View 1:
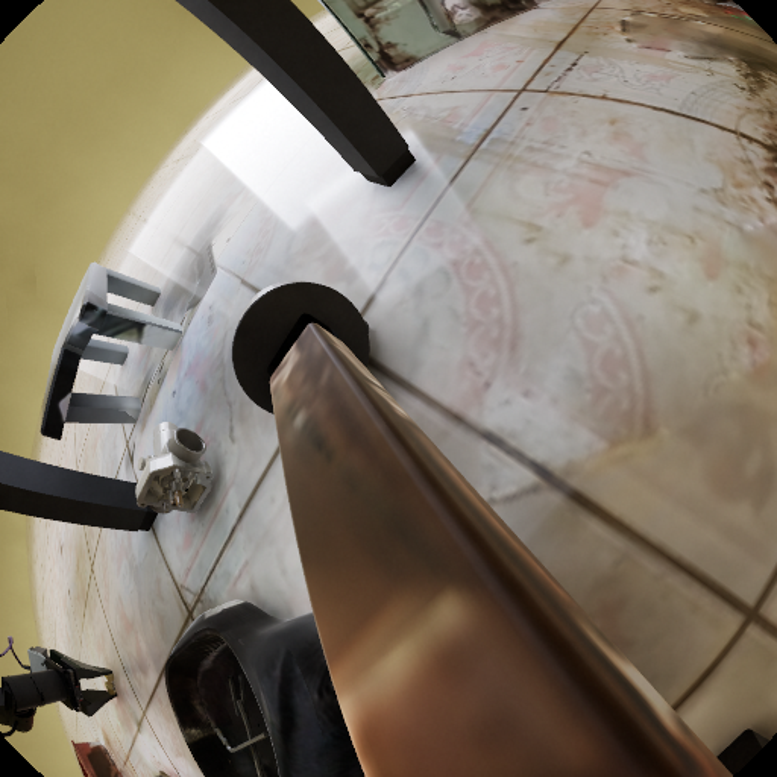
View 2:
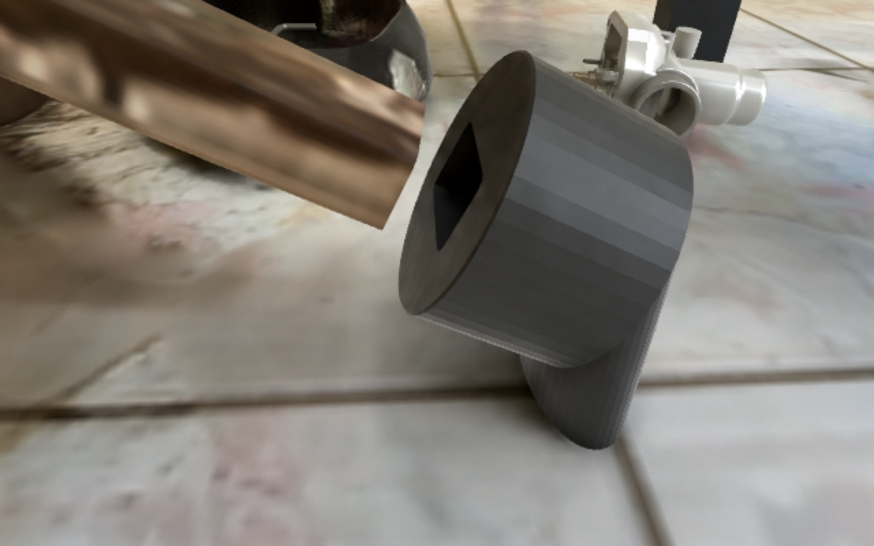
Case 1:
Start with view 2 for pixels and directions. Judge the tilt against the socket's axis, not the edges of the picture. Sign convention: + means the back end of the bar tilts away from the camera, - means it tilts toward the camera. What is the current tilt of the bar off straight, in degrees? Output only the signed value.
+4
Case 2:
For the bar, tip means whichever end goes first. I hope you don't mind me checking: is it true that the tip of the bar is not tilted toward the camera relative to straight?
No
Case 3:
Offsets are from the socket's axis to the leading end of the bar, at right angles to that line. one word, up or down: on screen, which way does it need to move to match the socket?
up
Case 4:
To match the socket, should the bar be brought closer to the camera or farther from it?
Closer
